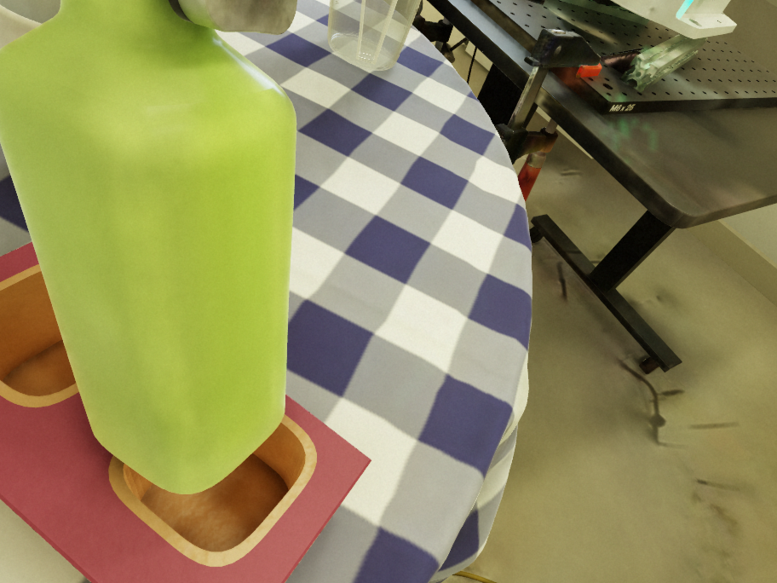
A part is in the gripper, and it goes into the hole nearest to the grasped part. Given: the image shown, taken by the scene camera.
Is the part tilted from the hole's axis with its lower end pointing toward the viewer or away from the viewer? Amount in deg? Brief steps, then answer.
Lower end at [194, 420]
50 mm back along its center line: [175, 262]
If it were straight, that would be at [188, 307]
The difference has a component of 49.6 px away from the viewer
At about 3.88 px/mm, that's 49.6 / 3.88 = 12.8 mm
Its rear end leans asin(12.8 / 50) = 15° that way, so its lower end points toward the viewer
Answer: toward, 15°

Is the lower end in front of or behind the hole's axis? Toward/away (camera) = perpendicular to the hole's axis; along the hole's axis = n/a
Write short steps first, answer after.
Lower end at [194, 420], hole at [219, 460]
Gap along the axis ≈ 11.3 mm
Pushed straight in, it lands at [195, 437]
Its miss has a component of 25.4 px away from the viewer
Scale that way ≈ 3.35 px/mm
Offset = 25.4 / 3.35 = 7.6 mm
Answer: behind

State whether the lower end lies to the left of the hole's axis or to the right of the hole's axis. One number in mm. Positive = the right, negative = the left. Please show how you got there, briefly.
Lower end at [194, 420], hole at [219, 460]
Gap along the axis ≈ 11.3 mm
Pushed straight in, it lands at [195, 437]
Its miss has a component of 24.4 px to the left
Scale that way ≈ 3.76 px/mm
Offset = 24.4 / 3.76 = 6.5 mm
Answer: -6.5

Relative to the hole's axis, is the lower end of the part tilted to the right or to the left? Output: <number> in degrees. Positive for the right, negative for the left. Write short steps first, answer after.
Lower end at [194, 420]
50 mm back along its center line: [175, 262]
If it were straight, that would be at [188, 307]
The difference has a component of 15.2 px to the left
At about 5.5 px/mm, that's 15.2 / 5.5 = 2.8 mm
Its rear end leans asin(2.8 / 50) = 3° that way, so its lower end points to the right
Answer: 3

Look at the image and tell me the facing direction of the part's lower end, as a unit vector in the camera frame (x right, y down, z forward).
[-0.17, 0.78, 0.61]

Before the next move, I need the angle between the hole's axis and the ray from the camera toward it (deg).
21°

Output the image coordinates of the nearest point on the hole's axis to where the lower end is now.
[220, 444]
